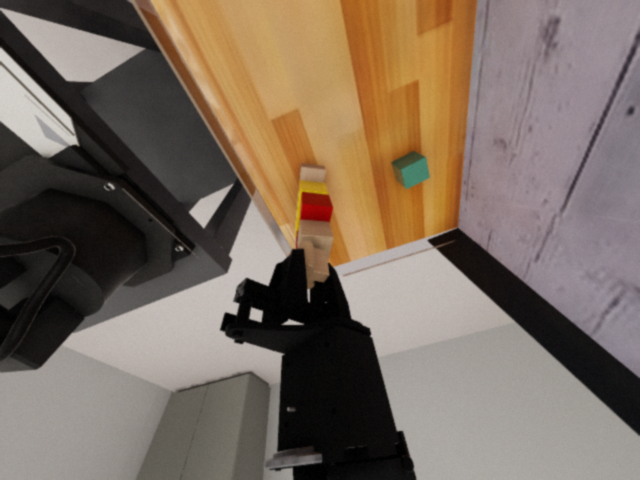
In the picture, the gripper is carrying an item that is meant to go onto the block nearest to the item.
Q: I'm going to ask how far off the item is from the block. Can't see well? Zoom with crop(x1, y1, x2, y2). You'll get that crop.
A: crop(240, 200, 340, 300)
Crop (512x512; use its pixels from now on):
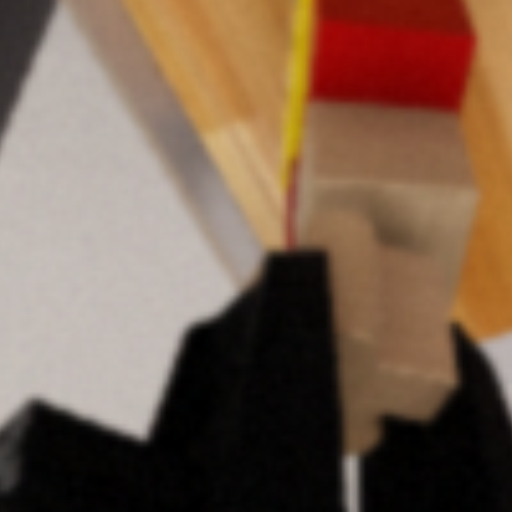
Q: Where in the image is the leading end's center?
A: (340, 275)
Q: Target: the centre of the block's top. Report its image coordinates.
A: (385, 254)
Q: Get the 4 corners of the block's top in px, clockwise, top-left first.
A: (311, 182), (481, 195), (451, 319), (295, 310)
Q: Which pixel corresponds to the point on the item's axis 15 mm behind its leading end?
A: (343, 345)
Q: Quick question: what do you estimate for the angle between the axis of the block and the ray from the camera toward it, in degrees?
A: 39
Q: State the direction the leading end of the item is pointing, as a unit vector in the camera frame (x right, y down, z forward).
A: [-0.07, -0.69, 0.72]
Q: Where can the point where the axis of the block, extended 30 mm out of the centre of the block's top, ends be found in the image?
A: (400, 376)
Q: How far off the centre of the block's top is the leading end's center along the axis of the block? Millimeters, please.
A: 7.9 mm
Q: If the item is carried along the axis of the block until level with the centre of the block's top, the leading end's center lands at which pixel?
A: (339, 246)
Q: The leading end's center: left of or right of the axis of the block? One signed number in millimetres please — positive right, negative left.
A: -8.0
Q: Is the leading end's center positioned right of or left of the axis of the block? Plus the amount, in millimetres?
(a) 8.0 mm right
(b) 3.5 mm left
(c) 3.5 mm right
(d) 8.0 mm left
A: d
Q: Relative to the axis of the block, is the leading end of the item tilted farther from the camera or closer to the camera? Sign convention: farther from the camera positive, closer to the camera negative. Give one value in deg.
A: -8
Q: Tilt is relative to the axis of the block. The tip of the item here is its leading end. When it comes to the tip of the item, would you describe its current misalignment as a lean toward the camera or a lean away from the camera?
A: Toward
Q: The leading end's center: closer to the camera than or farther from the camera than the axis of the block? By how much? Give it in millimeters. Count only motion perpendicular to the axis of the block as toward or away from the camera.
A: 2.8 mm closer
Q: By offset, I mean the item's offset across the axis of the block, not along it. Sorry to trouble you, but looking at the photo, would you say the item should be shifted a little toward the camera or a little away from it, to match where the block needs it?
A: away
